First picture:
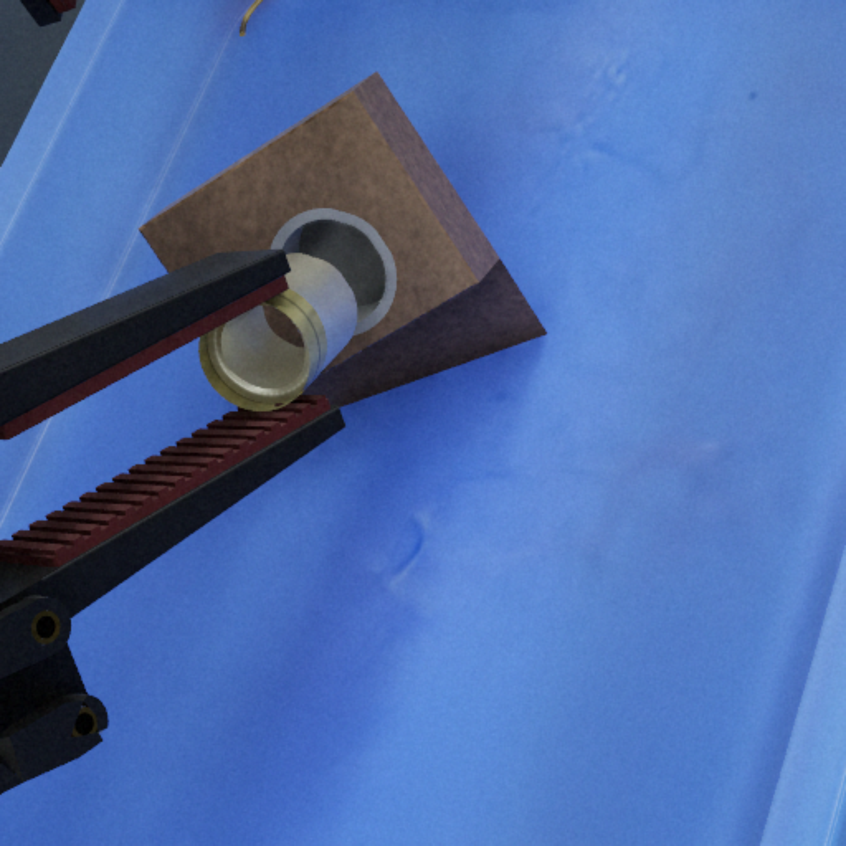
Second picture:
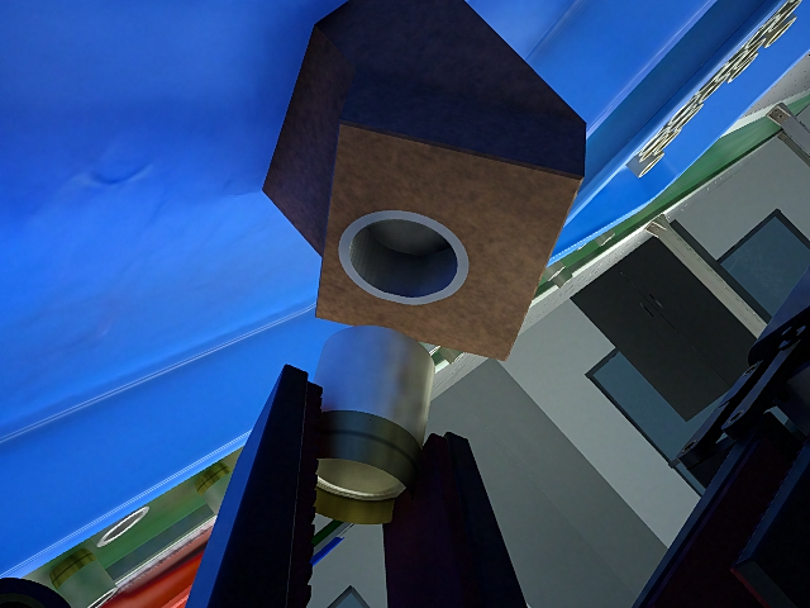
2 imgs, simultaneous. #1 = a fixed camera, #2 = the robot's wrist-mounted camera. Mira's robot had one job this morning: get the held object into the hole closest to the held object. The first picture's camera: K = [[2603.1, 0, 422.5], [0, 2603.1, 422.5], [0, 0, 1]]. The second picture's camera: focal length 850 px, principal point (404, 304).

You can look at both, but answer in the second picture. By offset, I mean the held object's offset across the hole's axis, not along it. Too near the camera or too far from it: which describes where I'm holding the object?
Too far from it.
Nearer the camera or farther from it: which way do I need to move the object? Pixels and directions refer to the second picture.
Nearer the camera.
